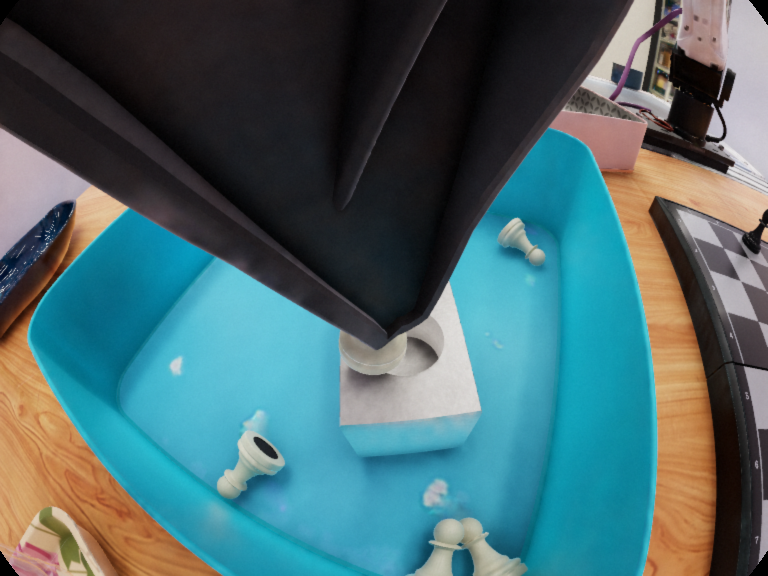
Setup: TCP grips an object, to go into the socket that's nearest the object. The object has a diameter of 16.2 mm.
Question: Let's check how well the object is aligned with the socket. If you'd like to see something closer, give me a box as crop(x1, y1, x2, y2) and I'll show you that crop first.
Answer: crop(230, 190, 500, 460)
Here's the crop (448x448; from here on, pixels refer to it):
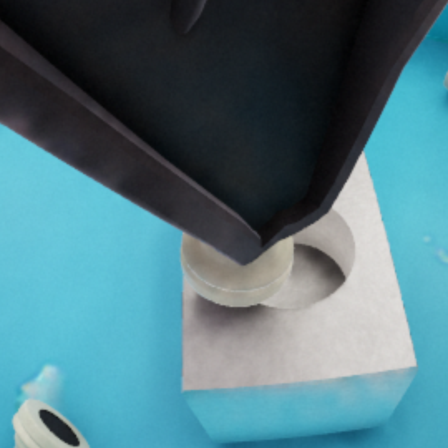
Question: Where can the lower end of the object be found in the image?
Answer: (236, 261)
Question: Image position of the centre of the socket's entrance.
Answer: (288, 248)
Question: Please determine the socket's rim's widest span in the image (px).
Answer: 134 px
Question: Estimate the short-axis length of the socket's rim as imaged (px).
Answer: 112 px
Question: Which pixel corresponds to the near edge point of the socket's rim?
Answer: (296, 307)
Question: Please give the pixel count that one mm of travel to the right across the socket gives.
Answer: 6.3
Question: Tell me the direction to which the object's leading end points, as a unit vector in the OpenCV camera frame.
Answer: [-0.09, 0.73, 0.67]
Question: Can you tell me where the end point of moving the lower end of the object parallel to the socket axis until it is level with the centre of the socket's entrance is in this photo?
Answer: (238, 275)
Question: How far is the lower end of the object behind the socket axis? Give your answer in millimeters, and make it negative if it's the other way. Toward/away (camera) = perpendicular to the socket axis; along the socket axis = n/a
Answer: -4.0
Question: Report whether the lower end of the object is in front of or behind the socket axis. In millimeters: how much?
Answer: in front, 4.0 mm
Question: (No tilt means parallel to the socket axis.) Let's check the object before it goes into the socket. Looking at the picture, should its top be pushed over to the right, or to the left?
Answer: Left
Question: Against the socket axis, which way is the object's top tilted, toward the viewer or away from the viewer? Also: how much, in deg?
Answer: away, 4.8°
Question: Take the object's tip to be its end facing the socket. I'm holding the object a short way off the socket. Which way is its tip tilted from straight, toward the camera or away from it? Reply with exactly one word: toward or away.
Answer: toward
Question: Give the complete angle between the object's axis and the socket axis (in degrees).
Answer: 10.6°
